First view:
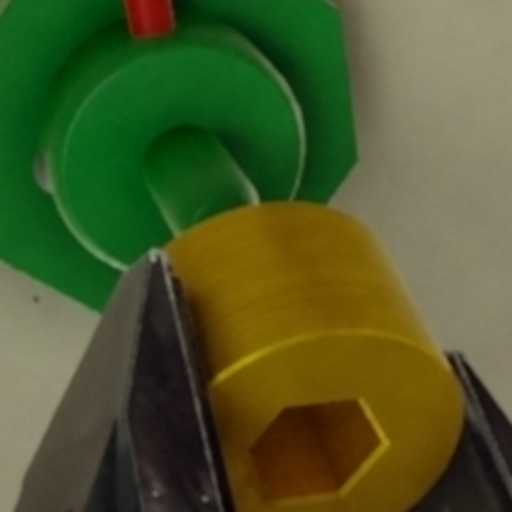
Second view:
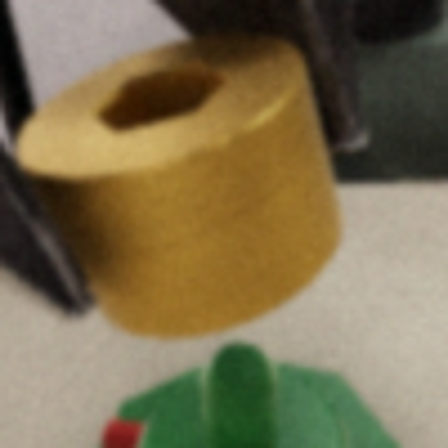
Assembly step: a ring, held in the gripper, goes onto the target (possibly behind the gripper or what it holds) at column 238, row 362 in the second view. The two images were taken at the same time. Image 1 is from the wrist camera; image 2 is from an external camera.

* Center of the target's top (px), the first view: x=222, y=224
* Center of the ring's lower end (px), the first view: x=257, y=318
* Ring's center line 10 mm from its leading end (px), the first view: x=289, y=395
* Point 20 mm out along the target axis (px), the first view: x=278, y=311
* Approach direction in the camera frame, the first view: [-0.29, -0.37, 0.89]
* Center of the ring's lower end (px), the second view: x=216, y=244
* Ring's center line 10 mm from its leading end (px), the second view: x=185, y=161
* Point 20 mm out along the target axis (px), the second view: x=230, y=229
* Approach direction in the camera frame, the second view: [-0.02, 0.79, 0.62]
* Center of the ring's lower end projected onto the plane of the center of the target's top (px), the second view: x=224, y=350
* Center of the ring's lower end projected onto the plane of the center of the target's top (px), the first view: x=213, y=246
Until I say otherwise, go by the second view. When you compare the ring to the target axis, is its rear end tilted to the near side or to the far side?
Far side
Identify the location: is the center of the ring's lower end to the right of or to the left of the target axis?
Left
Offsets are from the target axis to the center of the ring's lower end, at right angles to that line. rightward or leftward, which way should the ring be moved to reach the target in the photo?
rightward
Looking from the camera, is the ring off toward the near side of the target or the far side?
Far side
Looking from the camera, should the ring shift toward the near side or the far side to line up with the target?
Near side
